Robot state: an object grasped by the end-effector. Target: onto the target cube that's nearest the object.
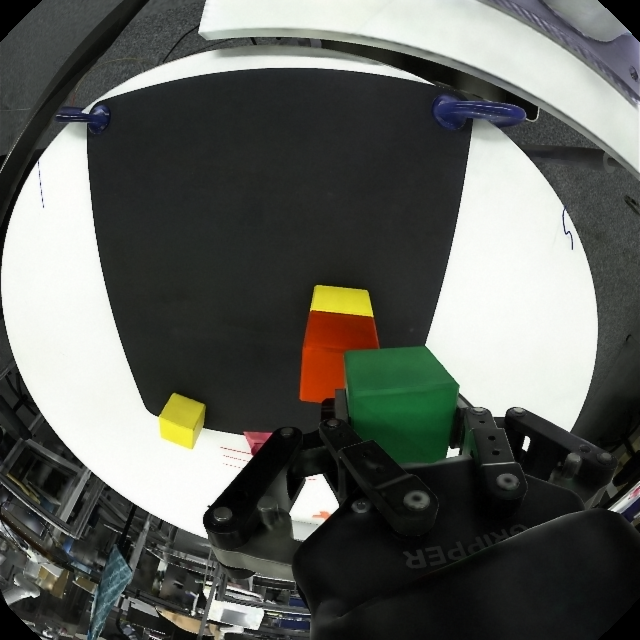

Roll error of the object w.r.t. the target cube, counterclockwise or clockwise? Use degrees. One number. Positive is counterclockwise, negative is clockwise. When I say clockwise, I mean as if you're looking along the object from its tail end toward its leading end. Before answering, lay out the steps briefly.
Across its leading end, its midline runs from (344, 387) to (424, 382)
Matched to the target cube, that would run from (345, 382) to (423, 387)
So it's rolled about 9° counterclockwise
Answer: 9
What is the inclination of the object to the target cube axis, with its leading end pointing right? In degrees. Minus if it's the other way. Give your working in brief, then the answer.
Leading end at (385, 385)
30 mm back along its center line: (395, 412)
If it were straight, that would be at (391, 423)
The difference has a component of 4.0 px right
At about 1.91 px/mm, that's 4.0 / 1.91 = 2.1 mm
Its tail end leans asin(2.1 / 30) = 4° that way, so its leading end points left
Answer: -4
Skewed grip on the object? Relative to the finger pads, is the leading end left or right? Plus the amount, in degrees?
0 degrees
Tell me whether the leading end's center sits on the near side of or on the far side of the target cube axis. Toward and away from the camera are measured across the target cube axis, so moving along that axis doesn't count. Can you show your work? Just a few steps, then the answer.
Leading end at (385, 385), target cube at (337, 380)
Gap along the axis ≈ 17.1 mm
Pushed straight on, it lands at (382, 367)
Its miss has a component of 9.3 px to the near side
Scale that way ≈ 1.15 px/mm
Offset = 9.3 / 1.15 = 8.1 mm
Answer: Near side
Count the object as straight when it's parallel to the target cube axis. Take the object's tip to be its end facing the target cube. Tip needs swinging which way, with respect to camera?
Toward the camera.
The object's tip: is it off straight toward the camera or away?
Away, by 14°.
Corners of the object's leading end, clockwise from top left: (343, 350), (427, 345), (420, 414), (345, 421)
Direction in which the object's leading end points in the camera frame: [0.02, -0.27, 0.96]
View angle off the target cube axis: 42 degrees
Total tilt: 14 degrees
